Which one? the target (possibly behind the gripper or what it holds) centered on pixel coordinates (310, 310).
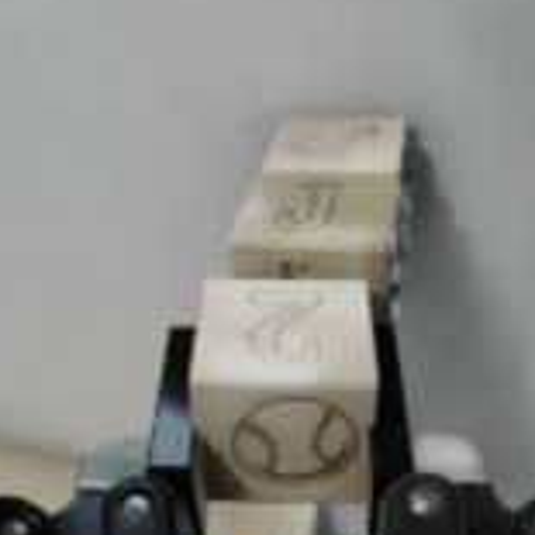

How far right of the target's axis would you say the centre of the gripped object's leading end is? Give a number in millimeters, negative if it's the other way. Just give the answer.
-3.2
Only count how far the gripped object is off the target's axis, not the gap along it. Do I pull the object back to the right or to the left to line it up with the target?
right
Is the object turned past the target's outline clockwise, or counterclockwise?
clockwise
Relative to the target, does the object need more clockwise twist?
No.
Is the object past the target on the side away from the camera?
Yes
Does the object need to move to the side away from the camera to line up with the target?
No
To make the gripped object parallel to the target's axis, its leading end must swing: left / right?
Right
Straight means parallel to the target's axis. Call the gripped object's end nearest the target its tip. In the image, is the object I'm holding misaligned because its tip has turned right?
No
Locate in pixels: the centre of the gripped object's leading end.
(285, 339)
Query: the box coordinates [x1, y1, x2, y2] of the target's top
[224, 241, 391, 373]
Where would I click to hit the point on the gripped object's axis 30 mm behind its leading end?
(283, 448)
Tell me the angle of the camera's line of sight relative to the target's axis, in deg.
36.5°
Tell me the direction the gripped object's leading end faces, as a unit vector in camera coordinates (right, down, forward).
[0.00, -0.38, 0.93]
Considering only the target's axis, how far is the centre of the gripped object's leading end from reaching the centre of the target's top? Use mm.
4.7 mm
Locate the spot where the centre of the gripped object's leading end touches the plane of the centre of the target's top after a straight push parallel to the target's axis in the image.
(289, 325)
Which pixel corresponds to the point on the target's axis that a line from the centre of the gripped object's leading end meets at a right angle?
(306, 324)
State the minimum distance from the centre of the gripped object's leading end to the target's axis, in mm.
6.0 mm
